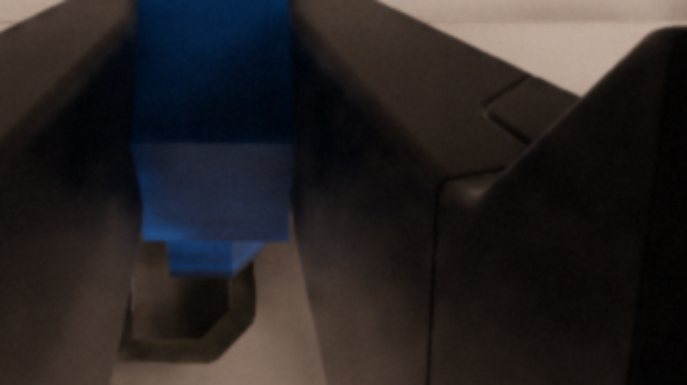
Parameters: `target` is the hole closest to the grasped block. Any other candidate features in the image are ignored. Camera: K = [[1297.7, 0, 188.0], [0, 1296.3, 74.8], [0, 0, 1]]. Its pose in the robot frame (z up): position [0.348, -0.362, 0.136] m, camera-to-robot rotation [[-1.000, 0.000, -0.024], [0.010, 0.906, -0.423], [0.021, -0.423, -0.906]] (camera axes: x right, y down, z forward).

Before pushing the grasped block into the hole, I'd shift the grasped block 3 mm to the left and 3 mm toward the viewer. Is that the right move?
Not yet. Tilt the grasped block's upper end 4.8 degrees to the right and 9.5 degrees toward the viewer, pivoting on its leading end. Then make that move, and slide it straight in.
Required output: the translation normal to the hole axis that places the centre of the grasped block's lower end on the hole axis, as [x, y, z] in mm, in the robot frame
[3.5, 3.0, 0.0]
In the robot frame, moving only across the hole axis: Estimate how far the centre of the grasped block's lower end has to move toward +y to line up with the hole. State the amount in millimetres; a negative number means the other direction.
3
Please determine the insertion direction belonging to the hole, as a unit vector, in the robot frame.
[0.00, 0.00, -1.00]
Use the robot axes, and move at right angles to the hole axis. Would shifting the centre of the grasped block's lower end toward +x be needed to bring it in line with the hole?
yes
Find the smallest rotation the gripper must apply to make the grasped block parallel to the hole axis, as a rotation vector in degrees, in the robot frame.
[-10, -4, 0]
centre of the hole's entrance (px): [182, 245]
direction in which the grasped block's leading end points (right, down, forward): [0.05, 0.57, 0.82]
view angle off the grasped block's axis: 29.8 degrees
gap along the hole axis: 7 mm
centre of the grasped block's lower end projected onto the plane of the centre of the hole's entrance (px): [218, 215]
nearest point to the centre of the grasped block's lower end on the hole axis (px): [183, 223]
